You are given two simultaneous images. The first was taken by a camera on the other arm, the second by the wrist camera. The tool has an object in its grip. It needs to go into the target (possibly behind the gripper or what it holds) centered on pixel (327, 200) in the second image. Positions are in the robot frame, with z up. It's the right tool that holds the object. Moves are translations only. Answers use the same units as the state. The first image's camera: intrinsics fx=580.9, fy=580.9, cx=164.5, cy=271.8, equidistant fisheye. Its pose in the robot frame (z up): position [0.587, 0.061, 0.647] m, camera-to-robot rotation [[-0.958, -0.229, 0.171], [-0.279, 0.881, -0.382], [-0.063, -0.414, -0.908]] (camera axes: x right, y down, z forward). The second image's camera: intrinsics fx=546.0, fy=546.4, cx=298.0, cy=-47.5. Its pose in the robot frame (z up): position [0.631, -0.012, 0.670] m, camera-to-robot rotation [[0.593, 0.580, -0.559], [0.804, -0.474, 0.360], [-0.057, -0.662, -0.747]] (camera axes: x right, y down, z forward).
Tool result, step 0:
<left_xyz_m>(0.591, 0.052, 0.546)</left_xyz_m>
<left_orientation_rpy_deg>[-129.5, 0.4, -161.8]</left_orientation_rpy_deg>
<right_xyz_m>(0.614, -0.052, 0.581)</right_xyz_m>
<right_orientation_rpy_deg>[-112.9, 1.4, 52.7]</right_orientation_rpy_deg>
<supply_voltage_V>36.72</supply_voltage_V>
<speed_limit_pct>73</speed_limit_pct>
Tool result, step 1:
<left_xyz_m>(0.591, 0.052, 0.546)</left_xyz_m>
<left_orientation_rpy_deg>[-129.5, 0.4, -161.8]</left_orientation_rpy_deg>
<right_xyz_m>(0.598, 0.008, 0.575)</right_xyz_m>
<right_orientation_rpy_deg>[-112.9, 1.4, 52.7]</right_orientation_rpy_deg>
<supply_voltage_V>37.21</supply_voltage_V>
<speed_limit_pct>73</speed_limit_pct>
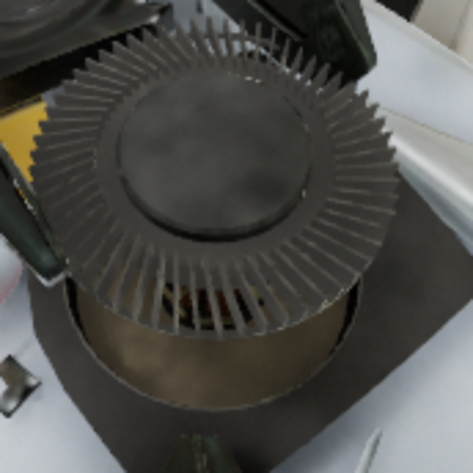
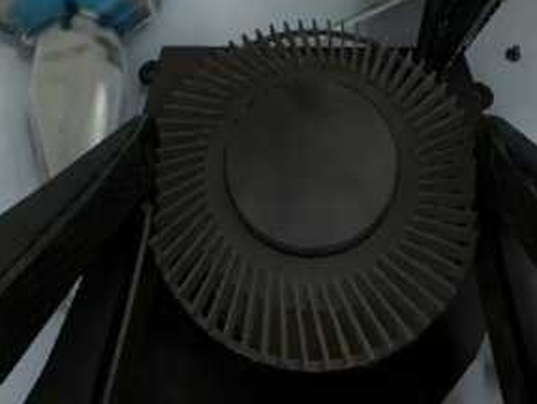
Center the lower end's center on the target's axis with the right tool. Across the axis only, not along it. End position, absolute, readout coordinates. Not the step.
(0.597, 0.012, 0.575)
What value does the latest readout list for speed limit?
73%
